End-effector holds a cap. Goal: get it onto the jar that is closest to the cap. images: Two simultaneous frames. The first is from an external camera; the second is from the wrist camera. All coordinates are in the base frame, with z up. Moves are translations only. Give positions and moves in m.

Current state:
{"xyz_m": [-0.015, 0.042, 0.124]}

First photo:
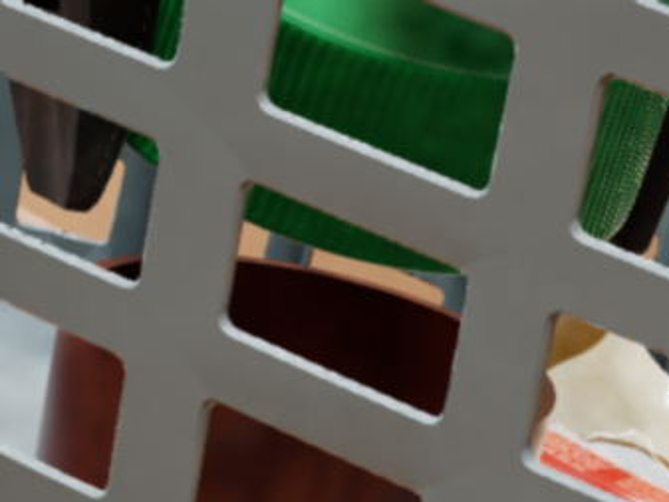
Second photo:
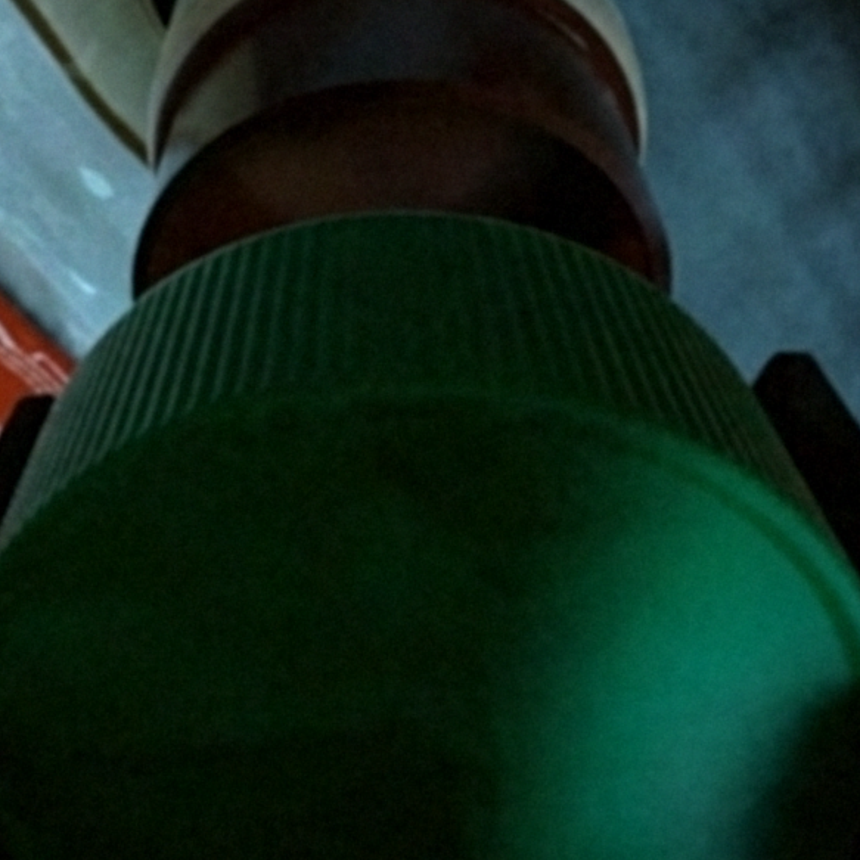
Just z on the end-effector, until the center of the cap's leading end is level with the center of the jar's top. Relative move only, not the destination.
[0.000, 0.000, -0.027]
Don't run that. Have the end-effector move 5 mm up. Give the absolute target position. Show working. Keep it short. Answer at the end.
Now at [-0.015, 0.042, 0.124]
Move by [0.000, 0.000, 0.005]
x: -0.015 + 0.000 = -0.015
y: 0.042 + 0.000 = 0.042
z: 0.124 + 0.005 = 0.129
Answer: [-0.015, 0.042, 0.129]
